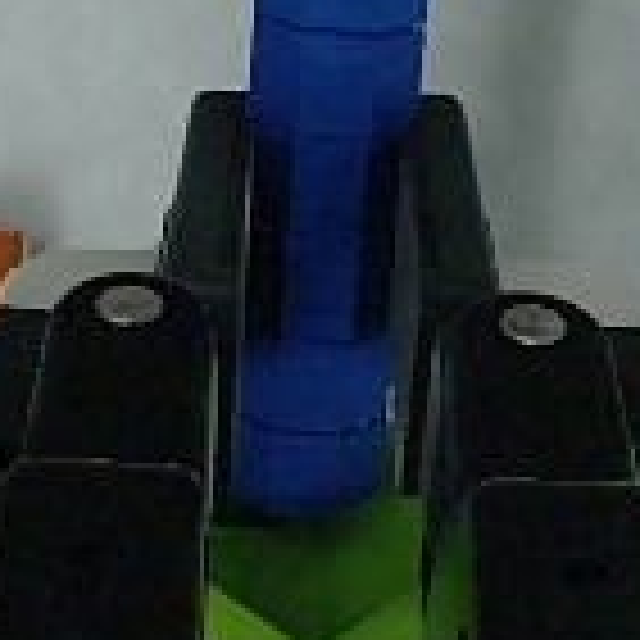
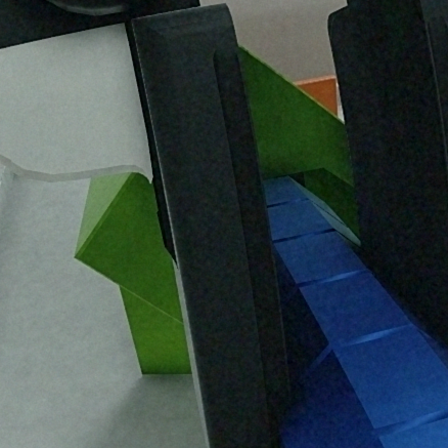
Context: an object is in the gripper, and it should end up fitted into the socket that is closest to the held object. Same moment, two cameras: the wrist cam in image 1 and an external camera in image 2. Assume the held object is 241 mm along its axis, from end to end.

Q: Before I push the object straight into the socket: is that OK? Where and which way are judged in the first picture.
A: Not yet. Swing the object's back end 4° toward the camera, pivoting on its leading end. Move the object 5.9 mm left and 1.8 mm away from the camera. Then push it straight in.

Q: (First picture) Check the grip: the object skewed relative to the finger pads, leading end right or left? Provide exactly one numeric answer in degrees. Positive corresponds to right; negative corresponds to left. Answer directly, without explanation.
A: -1
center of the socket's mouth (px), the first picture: (243, 475)
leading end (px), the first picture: (299, 478)
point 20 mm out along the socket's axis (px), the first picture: (251, 311)
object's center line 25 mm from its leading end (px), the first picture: (318, 260)
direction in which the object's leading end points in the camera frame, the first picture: [-0.08, 0.98, 0.17]
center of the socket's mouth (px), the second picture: (310, 237)
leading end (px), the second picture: (270, 235)
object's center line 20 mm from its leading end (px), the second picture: (310, 305)
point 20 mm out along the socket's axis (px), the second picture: (360, 292)
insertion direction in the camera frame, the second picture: [0.04, -0.26, 0.97]
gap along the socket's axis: 1.3 mm
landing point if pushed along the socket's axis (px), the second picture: (268, 233)
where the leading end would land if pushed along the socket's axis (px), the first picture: (299, 488)

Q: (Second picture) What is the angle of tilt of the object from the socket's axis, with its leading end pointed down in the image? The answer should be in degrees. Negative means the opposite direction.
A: -4
